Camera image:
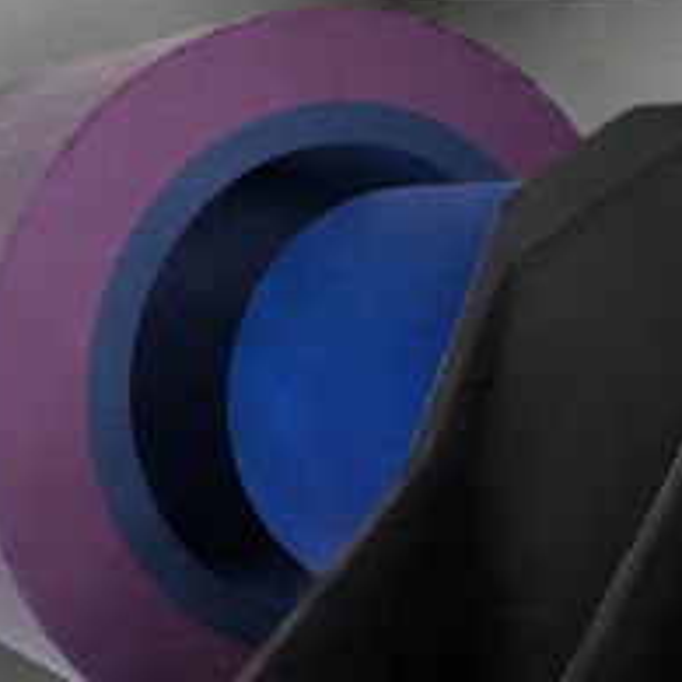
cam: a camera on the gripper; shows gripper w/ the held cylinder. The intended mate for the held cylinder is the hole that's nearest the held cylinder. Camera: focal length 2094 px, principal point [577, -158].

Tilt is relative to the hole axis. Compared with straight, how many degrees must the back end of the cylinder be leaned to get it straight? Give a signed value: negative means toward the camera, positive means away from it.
-4°

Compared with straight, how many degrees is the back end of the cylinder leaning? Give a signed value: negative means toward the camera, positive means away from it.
+4°

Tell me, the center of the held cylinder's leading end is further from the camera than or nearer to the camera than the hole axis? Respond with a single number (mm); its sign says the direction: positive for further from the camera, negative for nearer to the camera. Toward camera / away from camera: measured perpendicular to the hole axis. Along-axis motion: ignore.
1.6

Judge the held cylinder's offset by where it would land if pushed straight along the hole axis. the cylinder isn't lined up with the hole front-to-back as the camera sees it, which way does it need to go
forward, toward the camera

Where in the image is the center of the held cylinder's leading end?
[403, 385]

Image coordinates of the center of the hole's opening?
[347, 372]

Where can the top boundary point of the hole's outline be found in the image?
[379, 145]

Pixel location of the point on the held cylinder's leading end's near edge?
[225, 364]

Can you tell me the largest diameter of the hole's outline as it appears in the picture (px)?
472 px

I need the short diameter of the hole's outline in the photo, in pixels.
410 px

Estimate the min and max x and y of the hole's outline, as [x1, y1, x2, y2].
[131, 143, 543, 613]

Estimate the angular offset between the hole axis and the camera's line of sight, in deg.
24°

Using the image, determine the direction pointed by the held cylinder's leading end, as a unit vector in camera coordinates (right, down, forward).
[-0.56, 0.15, 0.81]

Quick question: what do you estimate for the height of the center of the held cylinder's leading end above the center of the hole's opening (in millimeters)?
7.1 mm
